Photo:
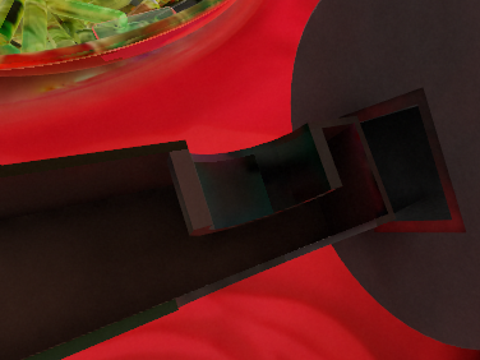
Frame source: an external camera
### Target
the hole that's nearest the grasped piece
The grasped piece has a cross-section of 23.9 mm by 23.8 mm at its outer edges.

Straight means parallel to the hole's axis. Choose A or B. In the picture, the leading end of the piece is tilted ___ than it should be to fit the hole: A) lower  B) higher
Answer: A
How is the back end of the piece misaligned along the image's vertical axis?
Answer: Tilted up
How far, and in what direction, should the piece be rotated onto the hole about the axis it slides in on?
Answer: 11 degrees clockwise
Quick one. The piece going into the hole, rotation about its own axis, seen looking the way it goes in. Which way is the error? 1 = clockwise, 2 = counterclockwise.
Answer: 2
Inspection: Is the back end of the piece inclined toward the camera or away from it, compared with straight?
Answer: The back end is inclined 5° toward the camera.
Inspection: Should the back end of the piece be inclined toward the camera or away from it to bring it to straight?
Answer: The back end should be inclined 5° away from the camera.
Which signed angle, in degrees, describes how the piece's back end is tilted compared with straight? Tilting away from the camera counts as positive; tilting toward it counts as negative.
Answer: -5°
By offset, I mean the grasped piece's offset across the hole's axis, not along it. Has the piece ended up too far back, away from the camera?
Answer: Yes
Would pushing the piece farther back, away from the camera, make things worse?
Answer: Yes
